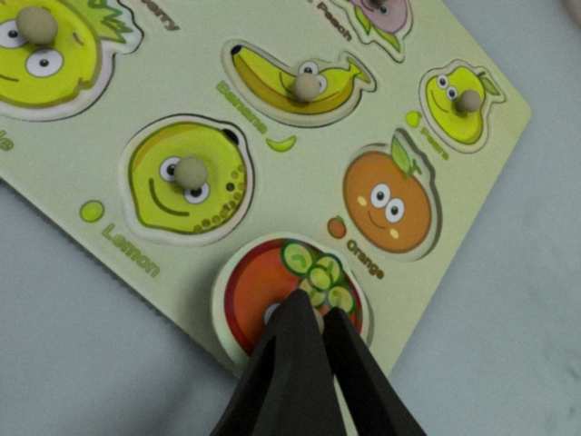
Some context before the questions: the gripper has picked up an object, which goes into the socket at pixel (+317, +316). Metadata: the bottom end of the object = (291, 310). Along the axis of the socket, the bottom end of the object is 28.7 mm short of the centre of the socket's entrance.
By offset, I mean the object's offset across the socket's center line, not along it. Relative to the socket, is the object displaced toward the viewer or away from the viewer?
Toward the viewer

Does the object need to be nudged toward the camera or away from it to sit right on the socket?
Away from it

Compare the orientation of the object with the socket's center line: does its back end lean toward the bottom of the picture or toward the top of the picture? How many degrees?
down, 7°

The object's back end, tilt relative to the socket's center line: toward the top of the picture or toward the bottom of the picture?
down

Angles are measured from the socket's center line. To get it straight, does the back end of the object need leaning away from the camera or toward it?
Away from the camera

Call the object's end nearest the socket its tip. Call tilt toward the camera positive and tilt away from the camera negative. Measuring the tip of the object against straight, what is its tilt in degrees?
-3°
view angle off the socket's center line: 28°
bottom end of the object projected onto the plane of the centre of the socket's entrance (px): (259, 311)
